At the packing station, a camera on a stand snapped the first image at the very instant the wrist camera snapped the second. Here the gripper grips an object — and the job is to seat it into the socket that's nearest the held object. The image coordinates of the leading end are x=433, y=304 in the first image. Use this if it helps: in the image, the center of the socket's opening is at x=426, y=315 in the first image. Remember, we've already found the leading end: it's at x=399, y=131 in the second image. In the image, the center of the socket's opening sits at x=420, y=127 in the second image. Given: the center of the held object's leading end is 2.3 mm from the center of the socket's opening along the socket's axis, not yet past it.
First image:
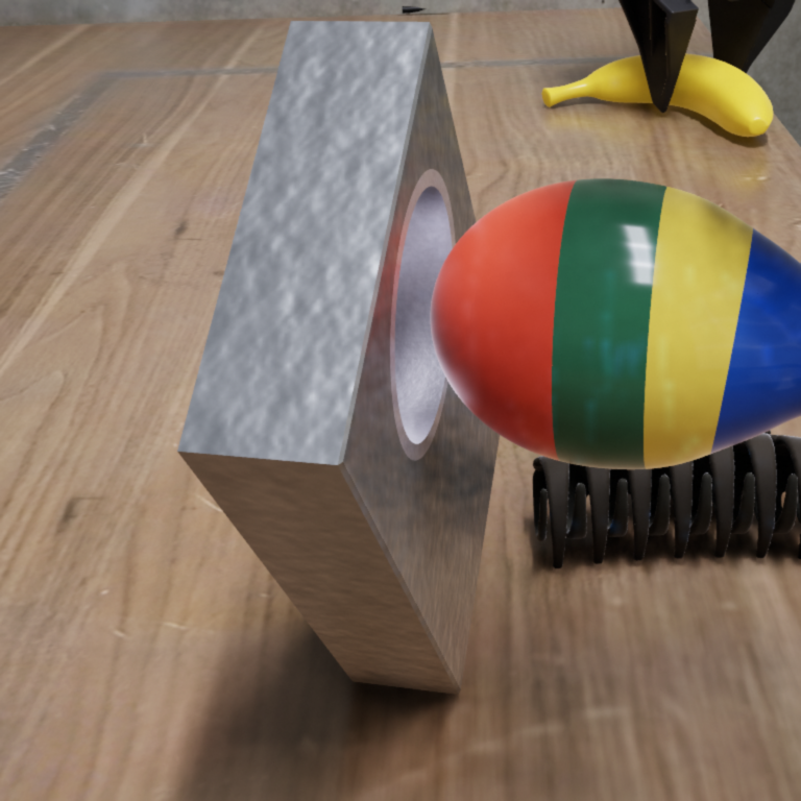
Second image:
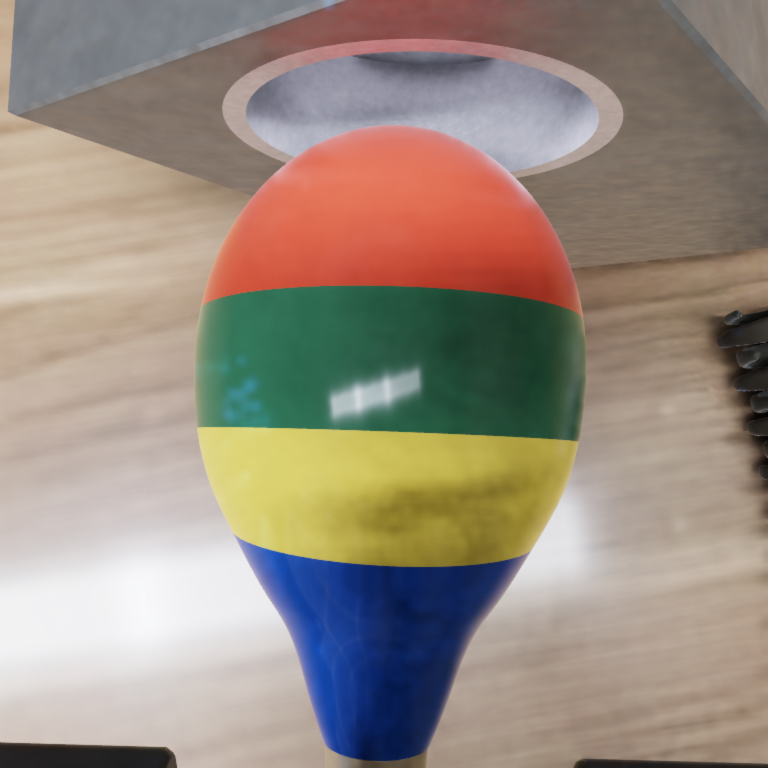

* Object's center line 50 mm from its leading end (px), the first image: x=680, y=333
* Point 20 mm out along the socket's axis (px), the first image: x=521, y=321
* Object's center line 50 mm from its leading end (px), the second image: x=386, y=465
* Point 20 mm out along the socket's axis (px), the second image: x=417, y=254
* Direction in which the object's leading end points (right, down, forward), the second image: [0.04, -1.00, 0.02]
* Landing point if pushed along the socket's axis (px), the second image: x=399, y=116
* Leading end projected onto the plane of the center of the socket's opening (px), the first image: x=422, y=303
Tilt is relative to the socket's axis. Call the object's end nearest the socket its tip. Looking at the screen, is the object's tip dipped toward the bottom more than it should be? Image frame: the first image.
No
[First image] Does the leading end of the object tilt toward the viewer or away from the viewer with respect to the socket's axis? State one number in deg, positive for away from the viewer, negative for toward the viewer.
-1
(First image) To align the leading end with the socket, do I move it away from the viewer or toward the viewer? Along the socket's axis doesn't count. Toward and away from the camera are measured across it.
Away
